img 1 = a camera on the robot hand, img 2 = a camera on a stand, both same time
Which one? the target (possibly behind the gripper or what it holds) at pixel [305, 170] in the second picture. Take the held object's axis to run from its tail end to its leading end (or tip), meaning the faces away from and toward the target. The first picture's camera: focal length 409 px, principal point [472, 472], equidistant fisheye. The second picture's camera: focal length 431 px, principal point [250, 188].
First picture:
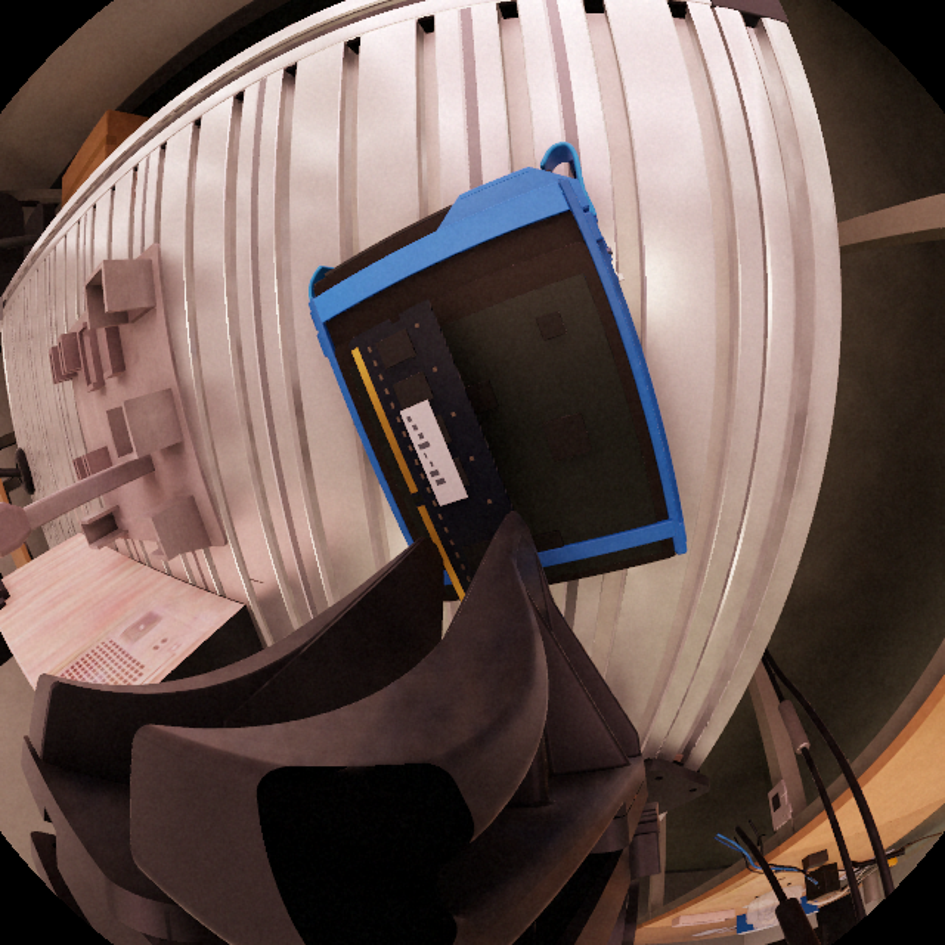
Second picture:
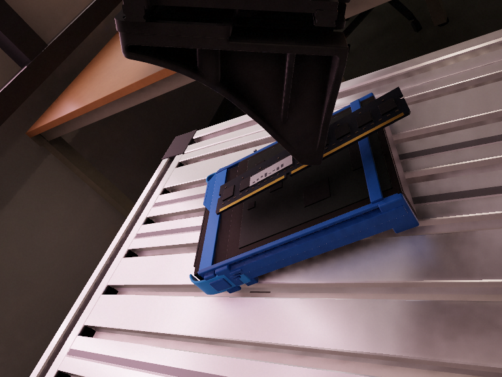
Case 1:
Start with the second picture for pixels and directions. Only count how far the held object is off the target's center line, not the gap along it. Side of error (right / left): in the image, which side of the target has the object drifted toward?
Right
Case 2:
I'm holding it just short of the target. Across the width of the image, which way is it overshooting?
To the right.
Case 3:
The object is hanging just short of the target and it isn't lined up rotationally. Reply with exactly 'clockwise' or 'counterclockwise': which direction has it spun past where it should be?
counterclockwise
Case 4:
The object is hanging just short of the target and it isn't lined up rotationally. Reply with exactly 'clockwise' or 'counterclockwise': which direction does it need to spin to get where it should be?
clockwise
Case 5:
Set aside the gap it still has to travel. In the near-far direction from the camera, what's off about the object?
It's too near the camera.
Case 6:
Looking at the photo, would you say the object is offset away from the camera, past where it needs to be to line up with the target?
No
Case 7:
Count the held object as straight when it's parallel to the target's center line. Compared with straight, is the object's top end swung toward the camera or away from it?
The top end is swung away from the camera.
